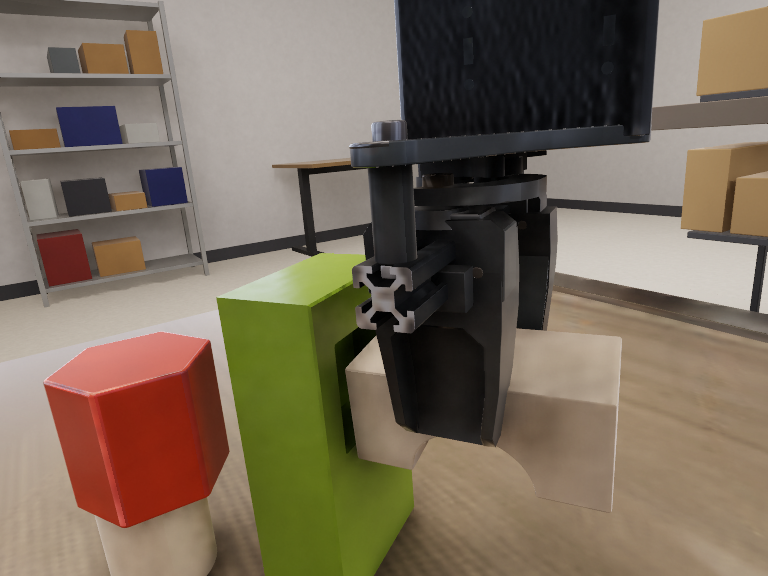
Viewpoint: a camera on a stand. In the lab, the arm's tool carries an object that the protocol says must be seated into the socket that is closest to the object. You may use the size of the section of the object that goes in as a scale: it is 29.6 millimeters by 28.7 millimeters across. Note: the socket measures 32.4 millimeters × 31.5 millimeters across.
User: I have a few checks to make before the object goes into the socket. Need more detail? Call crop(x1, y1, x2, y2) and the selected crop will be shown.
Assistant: crop(240, 156, 660, 576)
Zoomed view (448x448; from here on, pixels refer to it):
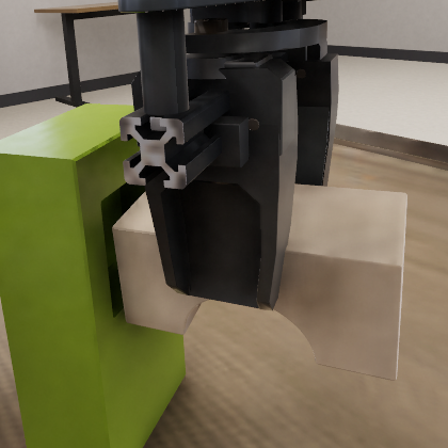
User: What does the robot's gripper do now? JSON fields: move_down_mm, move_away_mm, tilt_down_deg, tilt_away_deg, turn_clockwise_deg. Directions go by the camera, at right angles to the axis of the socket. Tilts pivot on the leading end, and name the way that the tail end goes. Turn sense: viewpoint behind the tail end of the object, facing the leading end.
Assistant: {"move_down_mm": -2.6, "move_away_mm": -2.2, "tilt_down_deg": 1, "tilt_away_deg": 0, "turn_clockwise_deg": 6}
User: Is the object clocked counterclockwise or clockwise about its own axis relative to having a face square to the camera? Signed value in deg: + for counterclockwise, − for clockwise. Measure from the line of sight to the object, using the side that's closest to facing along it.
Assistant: 36
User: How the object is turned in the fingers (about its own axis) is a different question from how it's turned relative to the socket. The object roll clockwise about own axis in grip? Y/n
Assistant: No
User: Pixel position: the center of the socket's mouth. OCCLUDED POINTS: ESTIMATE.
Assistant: (138, 233)
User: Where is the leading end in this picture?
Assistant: (143, 244)
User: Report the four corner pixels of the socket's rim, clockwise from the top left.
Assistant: (100, 201), (159, 157), (167, 257), (113, 319)
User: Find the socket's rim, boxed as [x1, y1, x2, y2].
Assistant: [100, 157, 167, 319]
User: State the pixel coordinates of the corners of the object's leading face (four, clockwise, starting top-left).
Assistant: (159, 171), (170, 258), (125, 323), (107, 226)
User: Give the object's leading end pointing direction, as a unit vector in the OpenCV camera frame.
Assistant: [-0.90, -0.05, 0.43]
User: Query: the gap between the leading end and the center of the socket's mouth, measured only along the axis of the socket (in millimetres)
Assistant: 0.9
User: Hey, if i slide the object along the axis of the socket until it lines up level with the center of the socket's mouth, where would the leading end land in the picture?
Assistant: (140, 243)
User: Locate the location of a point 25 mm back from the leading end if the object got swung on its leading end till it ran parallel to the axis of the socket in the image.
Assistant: (233, 258)
